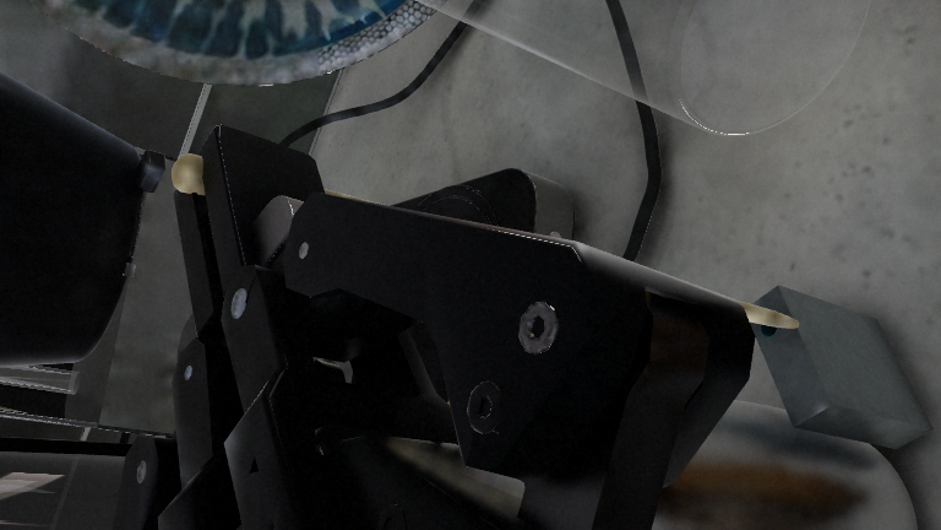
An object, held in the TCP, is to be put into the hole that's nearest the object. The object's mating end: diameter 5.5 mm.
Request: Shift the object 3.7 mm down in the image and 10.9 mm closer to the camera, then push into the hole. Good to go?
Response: Not yet. That move goes the wrong way. Swing the object's rear end 8 degrees farther from the camera, pivoting on its leading end. Move the object 3.7 mm down in the image and 10.9 mm farther from the camera. Then push it straight in.
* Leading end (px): [796, 324]
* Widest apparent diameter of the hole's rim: 19 px
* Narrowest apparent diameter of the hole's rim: 15 px
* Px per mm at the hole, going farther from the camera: 2.4
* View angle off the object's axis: 29 degrees
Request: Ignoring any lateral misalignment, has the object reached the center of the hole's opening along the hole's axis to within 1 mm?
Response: Yes
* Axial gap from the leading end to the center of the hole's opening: 0.7 mm
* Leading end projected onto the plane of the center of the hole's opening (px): [797, 324]
